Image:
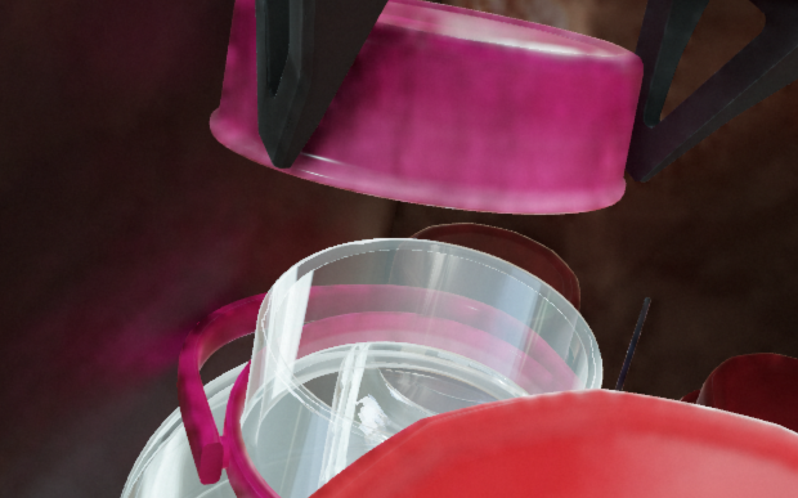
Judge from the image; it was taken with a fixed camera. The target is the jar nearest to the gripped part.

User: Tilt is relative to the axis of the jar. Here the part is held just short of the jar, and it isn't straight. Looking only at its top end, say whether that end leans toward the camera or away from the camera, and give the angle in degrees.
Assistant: Away from the camera, 14.7°

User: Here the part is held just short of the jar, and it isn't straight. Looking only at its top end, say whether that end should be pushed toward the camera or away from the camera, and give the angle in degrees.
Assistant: Toward the camera, 14.7°

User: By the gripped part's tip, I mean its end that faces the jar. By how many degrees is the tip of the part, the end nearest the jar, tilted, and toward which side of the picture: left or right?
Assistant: 2.6° to the right

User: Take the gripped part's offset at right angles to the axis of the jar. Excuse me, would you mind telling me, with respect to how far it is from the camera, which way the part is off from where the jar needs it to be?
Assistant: Too far from the camera
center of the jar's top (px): (436, 330)
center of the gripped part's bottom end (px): (422, 153)
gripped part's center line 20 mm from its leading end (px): (435, 80)
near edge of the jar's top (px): (414, 448)
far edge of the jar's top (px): (452, 243)
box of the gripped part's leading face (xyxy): [209, 106, 624, 214]
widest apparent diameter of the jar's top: 348 px
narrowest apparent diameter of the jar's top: 207 px
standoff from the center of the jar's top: 52.1 mm
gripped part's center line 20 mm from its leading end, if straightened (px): (437, 86)
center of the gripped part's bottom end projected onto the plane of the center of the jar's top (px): (389, 312)
